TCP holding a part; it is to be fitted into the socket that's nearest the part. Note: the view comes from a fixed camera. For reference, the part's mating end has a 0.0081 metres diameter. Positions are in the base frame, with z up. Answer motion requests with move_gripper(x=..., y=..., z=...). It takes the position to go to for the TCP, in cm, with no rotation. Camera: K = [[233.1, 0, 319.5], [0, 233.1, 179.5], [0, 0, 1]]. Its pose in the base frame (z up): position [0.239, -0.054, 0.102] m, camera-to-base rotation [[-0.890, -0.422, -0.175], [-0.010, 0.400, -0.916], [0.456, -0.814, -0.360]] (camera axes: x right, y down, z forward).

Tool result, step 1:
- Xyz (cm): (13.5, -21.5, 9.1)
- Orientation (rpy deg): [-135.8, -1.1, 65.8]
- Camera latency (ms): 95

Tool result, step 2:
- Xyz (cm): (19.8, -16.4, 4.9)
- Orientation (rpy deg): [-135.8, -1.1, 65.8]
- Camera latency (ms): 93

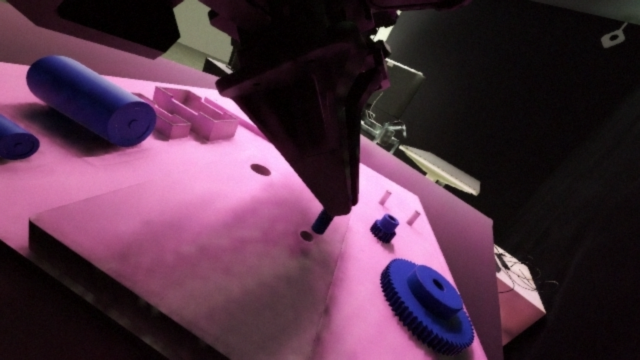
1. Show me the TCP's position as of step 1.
(13.5, -21.5, 9.1)
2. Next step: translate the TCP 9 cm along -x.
move_gripper(x=10.8, y=-16.4, z=4.9)
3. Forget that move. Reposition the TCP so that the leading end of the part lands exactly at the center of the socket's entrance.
move_gripper(x=20.0, y=-16.8, z=4.0)
